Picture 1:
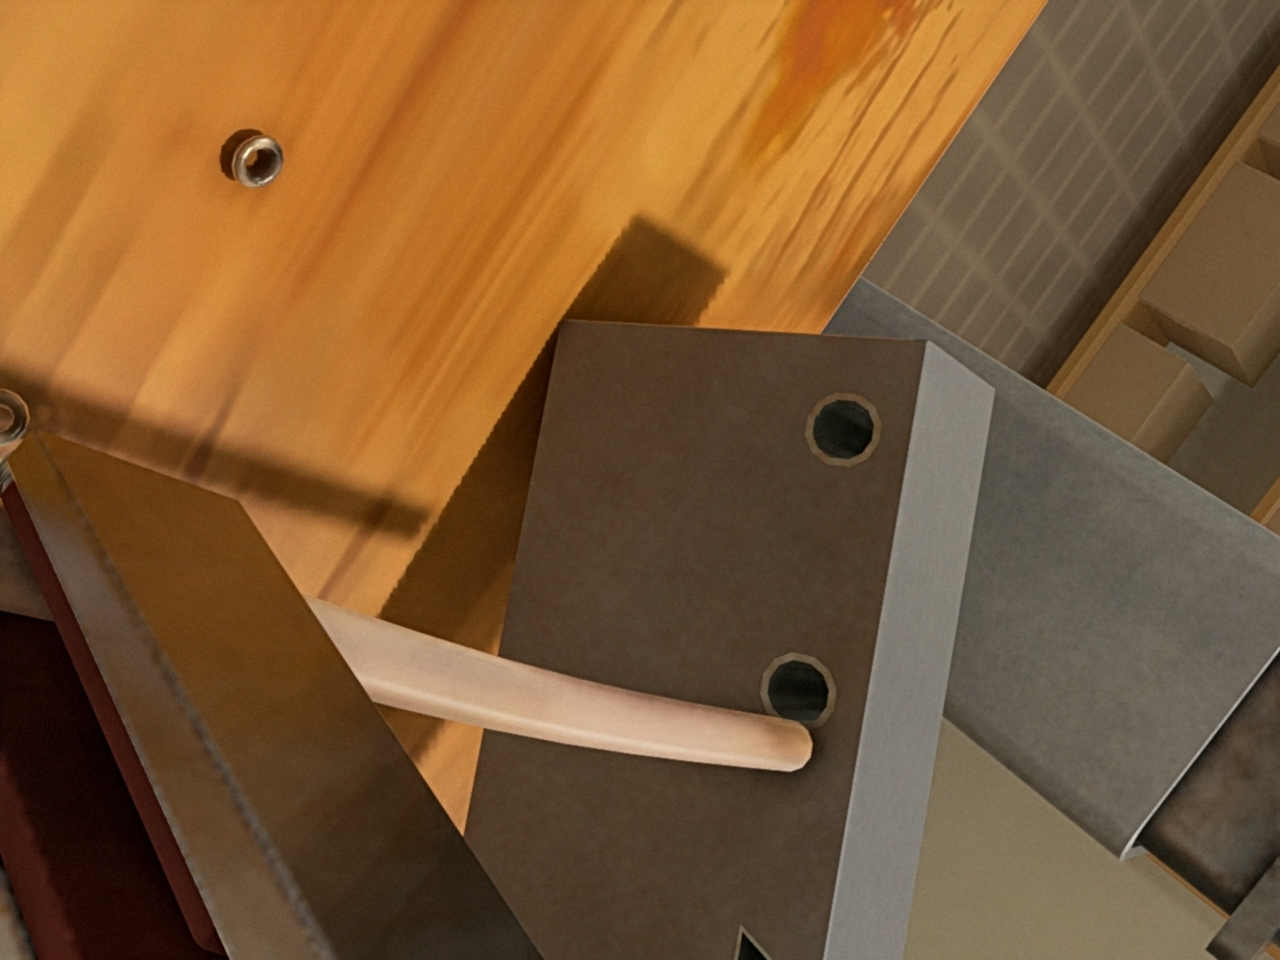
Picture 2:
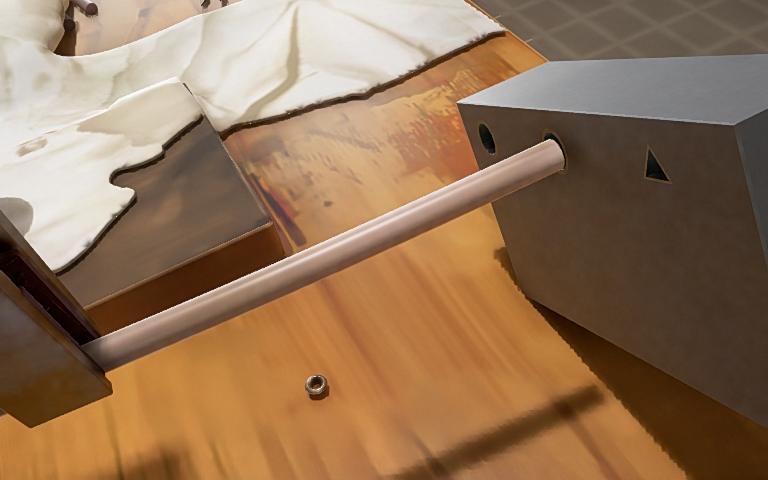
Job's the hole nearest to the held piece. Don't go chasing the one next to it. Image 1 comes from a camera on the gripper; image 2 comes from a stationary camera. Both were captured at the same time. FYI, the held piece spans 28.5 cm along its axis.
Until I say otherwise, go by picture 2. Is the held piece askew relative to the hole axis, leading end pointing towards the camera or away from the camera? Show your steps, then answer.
If it were straight, the held piece would be seen about 65° from end-on
It's seen about 68° from end-on
Its back end leans 68 - 65 = 3° away from the camera, so its leading end points towards the camera
=> Towards
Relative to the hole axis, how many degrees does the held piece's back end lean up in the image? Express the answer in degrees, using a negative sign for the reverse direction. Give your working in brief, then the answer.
Leading end at (557, 153)
50 mm back along its center line: (394, 224)
If it were straight, that would be at (397, 228)
The difference has a component of 4.4 px up in the image
At about 3.75 px/mm, that's 4.4 / 3.75 = 1.2 mm
Its back end leans asin(1.2 / 50) = 1° that way, so its leading end points down in the image
=> +1
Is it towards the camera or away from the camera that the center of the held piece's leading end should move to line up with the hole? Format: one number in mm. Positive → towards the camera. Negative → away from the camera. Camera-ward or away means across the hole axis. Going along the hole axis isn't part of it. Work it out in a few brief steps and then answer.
Picture 2: leading end at (557, 153), hole at (554, 151)
Picture 1: leading end at (789, 745), hole at (797, 691)
Let g be the gap along the axis, d the offset away from picture 2's camera, and s the offset downward in picture 2
s ≈ 0.9 mm
In picture 2 it looks -0.3 mm out along the axis: 0.91 g + 0.42 d = -0.3
In picture 1 it looks 9.1 mm across the axis (down is positive): -0.99 d + 0.17 s = 9.1
Solving: g = 3.8 mm, d = -9.0 mm
=> -9.0
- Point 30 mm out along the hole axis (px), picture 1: (717, 685)
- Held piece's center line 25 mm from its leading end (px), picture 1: (724, 736)
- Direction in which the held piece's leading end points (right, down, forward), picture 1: [0.50, 0.22, 0.84]
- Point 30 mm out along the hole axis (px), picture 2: (464, 193)
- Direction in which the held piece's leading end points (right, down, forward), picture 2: [0.91, -0.40, 0.15]
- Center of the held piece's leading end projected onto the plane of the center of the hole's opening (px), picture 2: (569, 148)
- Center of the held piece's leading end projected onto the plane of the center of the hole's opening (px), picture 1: (798, 745)
